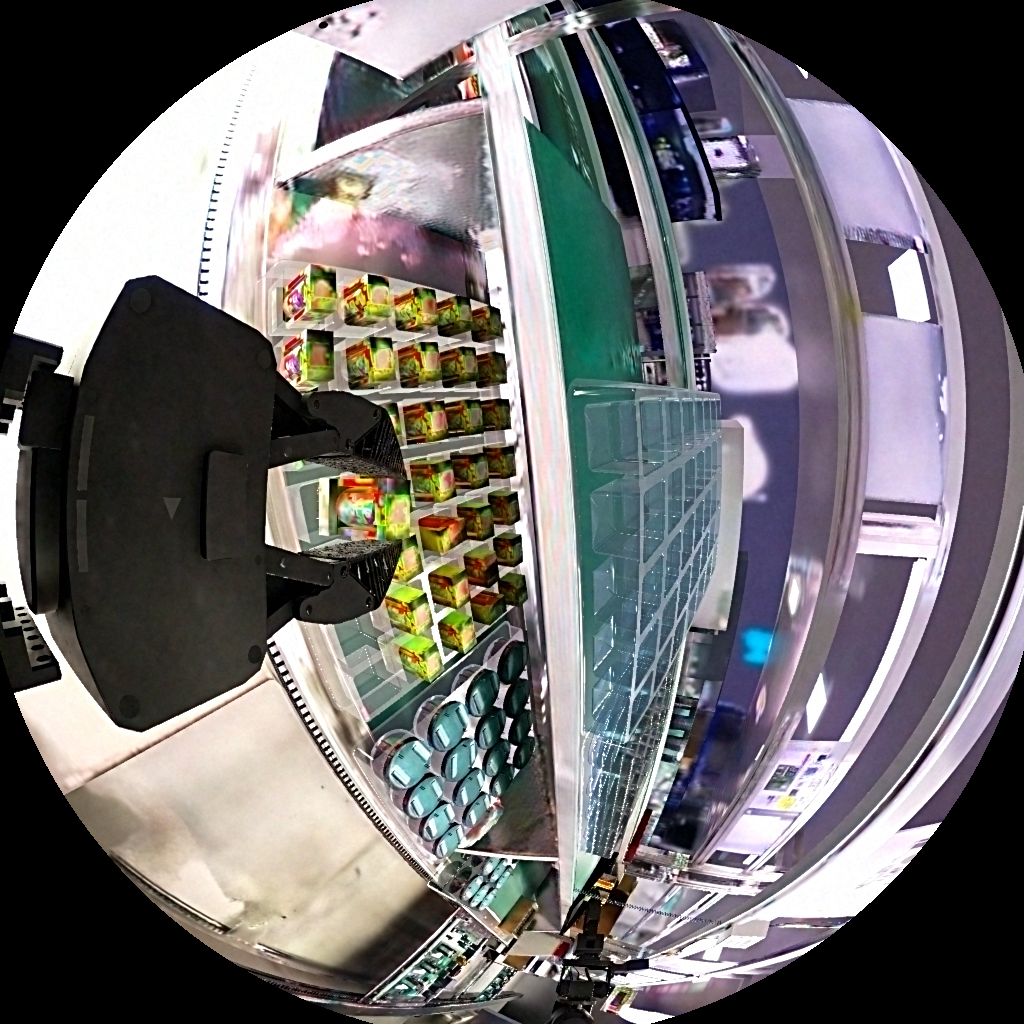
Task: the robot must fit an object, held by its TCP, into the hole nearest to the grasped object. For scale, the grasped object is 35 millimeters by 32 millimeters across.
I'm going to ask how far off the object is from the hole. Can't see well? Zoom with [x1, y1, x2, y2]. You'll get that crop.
[230, 390, 450, 610]
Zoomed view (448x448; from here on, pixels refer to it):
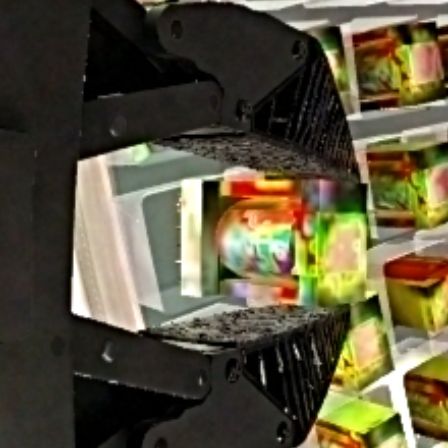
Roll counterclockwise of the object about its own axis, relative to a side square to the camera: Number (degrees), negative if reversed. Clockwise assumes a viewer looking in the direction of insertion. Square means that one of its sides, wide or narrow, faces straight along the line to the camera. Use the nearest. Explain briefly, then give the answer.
Across its leading end, its midline runs from x=215, y=278 to x=216, y=192
Square to the camera, that would run from x=213, y=278 to x=218, y=193
So it's rolled about 3° counterclockwise
So: 3
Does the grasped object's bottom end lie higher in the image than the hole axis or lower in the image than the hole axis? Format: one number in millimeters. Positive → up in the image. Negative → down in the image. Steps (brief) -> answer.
Leading end at x=215, y=235, hole at x=204, y=242
Gap along the axis ≈ 18.3 mm
Pushed straight in, it lands at x=188, y=233
Its miss has a component of 7.4 px up in the image
Scale that way ≈ 3.09 px/mm
Offset = 7.4 / 3.09 = 2.4 mm
So: 2.4
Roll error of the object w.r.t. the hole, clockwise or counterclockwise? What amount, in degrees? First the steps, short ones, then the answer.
Across its leading end, its midline runs from x=215, y=278 to x=216, y=192
Matched to the hole, that would run from x=223, y=276 to x=209, y=193
So it's rolled about 14° clockwise
So: 14° clockwise
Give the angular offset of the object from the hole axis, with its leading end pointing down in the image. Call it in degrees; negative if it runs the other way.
1
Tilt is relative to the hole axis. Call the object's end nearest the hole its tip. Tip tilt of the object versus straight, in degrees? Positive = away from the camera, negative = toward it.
-10°
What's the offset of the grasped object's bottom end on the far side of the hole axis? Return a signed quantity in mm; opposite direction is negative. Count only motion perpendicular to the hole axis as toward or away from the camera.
-6.3
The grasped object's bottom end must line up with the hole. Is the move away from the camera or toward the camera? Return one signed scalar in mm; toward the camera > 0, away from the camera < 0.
-6.3
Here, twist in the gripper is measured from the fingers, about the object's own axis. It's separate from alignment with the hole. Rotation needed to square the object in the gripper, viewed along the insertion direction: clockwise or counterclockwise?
Clockwise
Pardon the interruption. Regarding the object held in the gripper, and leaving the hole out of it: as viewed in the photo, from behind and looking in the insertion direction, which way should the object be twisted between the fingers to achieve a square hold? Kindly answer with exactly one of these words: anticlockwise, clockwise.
clockwise
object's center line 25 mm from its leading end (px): x=271, y=238
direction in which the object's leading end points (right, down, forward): [-0.93, -0.04, 0.38]
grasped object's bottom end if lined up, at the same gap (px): x=232, y=245
